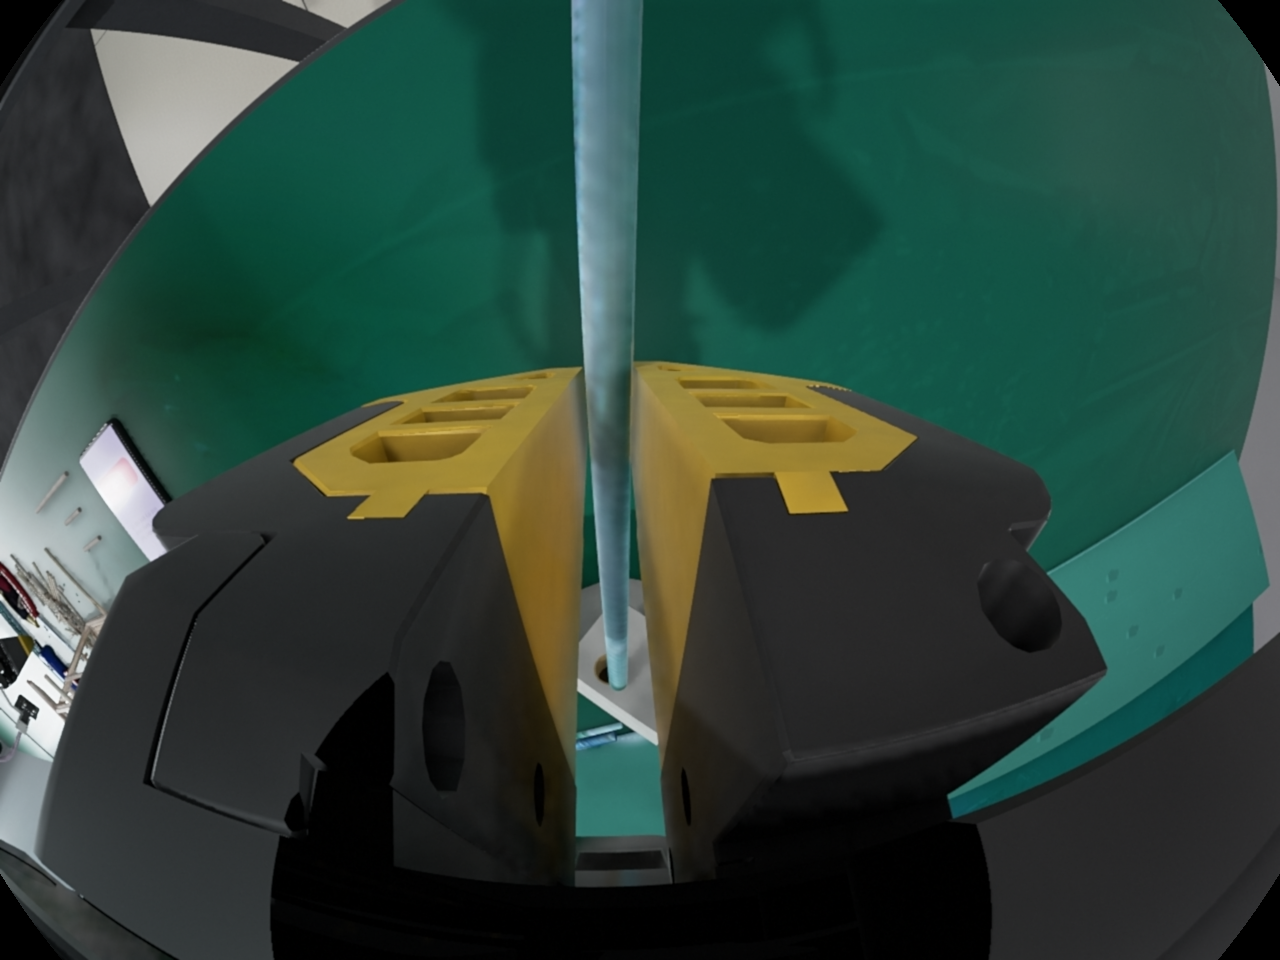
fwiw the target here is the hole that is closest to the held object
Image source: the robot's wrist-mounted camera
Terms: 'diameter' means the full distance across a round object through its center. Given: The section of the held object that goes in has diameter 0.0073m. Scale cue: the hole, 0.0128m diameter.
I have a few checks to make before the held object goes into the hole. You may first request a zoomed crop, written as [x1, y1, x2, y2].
[580, 630, 690, 740]
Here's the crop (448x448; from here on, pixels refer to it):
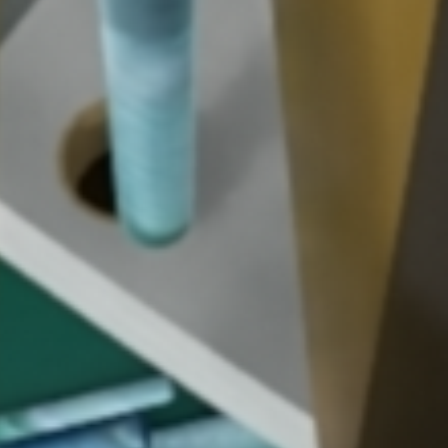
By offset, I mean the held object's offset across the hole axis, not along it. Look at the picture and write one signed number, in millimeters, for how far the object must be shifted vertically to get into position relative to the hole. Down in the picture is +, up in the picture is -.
-6.9 mm
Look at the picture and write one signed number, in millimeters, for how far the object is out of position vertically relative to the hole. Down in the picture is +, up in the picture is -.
+6.9 mm
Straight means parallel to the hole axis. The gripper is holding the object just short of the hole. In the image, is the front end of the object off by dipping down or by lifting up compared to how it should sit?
down
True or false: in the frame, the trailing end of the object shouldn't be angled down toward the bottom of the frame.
False
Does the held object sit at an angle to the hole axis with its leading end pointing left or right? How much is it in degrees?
0°
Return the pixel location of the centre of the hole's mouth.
(124, 159)
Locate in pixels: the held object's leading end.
(156, 215)
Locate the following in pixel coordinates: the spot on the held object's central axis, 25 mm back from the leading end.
(152, 139)
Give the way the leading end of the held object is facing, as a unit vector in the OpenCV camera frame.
[-0.03, 0.63, 0.78]
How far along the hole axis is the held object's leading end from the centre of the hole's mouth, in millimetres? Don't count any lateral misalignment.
Unclear from nearly end-on: about 0 to 21 mm. A look from the side would settle it.
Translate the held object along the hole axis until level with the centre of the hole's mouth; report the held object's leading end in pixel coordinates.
(156, 222)
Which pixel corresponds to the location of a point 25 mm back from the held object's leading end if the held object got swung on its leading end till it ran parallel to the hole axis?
(151, 158)
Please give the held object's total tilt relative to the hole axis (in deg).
4
